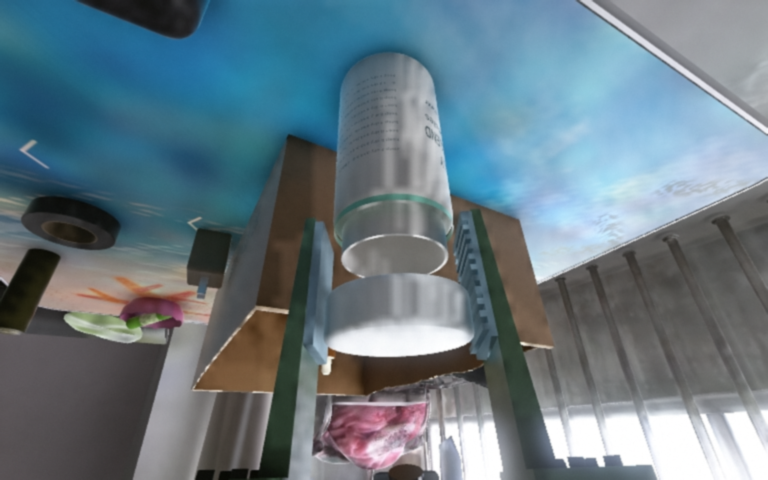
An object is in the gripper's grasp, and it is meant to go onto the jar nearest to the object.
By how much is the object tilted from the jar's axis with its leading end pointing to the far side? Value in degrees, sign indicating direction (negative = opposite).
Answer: -1.2
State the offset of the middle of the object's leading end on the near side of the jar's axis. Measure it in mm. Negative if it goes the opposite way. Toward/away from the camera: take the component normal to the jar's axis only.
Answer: 8
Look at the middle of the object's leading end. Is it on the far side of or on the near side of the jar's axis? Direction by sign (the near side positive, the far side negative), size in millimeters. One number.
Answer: 8
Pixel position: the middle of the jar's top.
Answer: (394, 260)
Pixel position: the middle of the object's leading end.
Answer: (396, 299)
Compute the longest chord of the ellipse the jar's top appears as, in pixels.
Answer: 107 px
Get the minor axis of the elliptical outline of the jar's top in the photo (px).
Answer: 48 px
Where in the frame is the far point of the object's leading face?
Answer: (397, 318)
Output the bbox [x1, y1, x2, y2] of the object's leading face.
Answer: [326, 271, 468, 318]
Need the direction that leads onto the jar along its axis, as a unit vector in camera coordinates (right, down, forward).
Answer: [-0.02, -0.87, 0.49]
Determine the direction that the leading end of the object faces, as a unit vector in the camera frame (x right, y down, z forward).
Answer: [-0.03, -0.88, 0.48]
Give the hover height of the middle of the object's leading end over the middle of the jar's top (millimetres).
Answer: 19 mm
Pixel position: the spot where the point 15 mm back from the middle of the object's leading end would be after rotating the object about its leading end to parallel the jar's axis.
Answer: (398, 341)
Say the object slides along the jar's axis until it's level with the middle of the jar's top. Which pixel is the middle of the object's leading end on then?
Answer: (394, 252)
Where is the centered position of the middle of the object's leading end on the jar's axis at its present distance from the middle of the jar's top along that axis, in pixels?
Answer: (396, 306)
